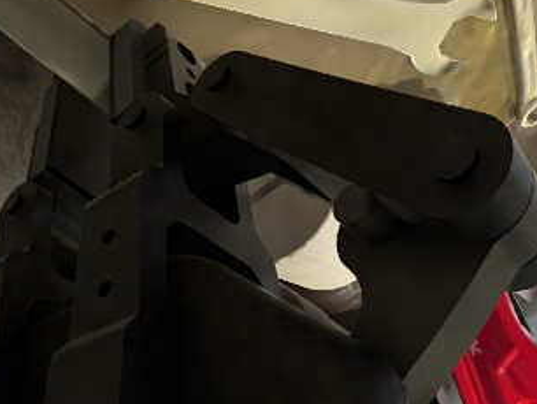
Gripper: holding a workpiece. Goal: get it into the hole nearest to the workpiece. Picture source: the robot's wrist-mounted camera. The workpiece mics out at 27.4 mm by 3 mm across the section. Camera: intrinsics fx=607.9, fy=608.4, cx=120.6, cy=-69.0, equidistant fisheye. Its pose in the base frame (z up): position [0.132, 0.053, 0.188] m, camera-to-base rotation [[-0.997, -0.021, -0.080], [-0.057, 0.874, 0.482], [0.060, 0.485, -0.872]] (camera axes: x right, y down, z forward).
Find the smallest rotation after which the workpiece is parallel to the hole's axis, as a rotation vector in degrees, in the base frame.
[-2, -2, 4]
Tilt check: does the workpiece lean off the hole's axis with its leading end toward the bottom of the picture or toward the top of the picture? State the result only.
down
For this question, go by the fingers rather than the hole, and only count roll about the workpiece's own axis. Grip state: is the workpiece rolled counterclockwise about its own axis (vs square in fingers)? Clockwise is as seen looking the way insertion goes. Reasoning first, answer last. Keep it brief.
Across its leading end, its midline runs from (239, 207) to (286, 170)
Square in the fingers, that would run from (238, 205) to (287, 172)
So it's rolled about 7° counterclockwise
Answer: yes
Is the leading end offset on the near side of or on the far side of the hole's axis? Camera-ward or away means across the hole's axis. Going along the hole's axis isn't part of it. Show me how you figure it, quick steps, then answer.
Leading end at (262, 189), hole at (270, 186)
Gap along the axis ≈ 6.7 mm
Pushed straight in, it lands at (275, 196)
Its miss has a component of 9.0 px to the near side
Scale that way ≈ 2.24 px/mm
Offset = 9.0 / 2.24 = 4.0 mm
Answer: near side
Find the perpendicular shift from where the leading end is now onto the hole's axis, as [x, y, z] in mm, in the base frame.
[0.4, 0.5, -4.5]
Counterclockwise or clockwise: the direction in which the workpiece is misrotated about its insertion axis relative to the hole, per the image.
counterclockwise
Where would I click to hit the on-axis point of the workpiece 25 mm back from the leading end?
(213, 154)
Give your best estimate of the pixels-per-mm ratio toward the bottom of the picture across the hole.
3.1
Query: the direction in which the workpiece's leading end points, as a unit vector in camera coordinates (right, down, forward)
[0.69, 0.64, 0.34]
